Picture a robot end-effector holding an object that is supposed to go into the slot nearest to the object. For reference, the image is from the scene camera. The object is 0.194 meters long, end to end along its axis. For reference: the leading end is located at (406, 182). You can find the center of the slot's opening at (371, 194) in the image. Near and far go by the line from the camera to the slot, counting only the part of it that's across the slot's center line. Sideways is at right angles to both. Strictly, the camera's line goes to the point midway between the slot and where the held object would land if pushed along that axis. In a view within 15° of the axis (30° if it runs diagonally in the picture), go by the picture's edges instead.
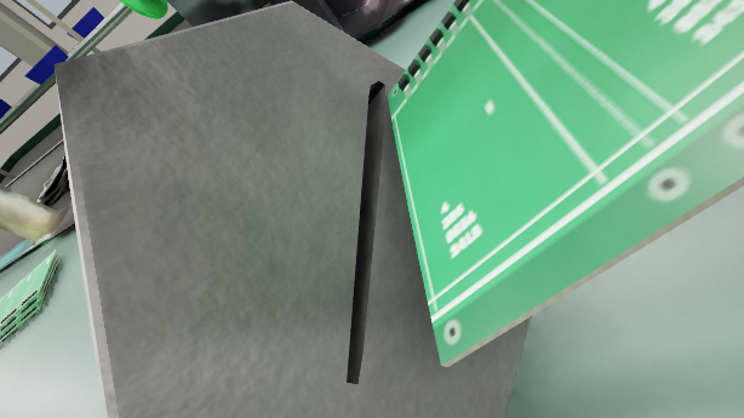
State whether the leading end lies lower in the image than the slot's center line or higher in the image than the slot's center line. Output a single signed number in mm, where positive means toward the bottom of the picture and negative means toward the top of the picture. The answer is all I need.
3.1

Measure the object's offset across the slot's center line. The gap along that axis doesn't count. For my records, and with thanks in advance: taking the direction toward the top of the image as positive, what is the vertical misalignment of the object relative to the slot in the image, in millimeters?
-3.1 mm

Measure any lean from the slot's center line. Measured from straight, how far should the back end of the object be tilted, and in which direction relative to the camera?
13°, toward the camera

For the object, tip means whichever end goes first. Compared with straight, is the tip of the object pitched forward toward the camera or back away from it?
The tip is pitched forward toward the camera.

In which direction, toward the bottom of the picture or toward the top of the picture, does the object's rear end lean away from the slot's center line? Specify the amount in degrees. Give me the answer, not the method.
8° up
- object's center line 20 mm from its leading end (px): (467, 112)
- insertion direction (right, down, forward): [-0.53, 0.44, 0.72]
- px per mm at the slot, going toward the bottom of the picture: 4.1
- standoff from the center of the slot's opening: 11.1 mm
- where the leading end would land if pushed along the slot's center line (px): (378, 204)
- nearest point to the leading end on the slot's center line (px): (397, 171)
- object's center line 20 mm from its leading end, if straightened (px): (471, 129)
